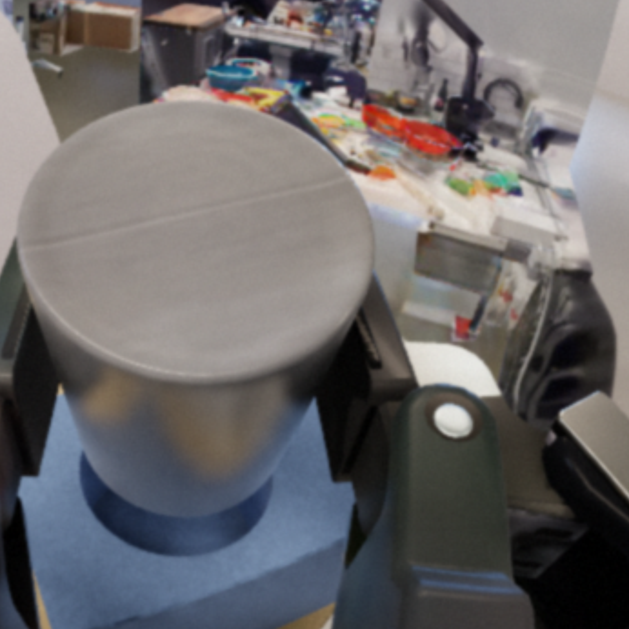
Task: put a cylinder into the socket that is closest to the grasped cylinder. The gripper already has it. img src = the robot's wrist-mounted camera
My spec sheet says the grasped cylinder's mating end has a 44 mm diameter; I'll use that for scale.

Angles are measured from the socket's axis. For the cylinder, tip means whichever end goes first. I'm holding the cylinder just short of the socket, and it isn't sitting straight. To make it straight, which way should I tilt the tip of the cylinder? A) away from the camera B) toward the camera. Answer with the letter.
B
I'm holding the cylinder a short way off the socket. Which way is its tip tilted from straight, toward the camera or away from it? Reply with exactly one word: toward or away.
away
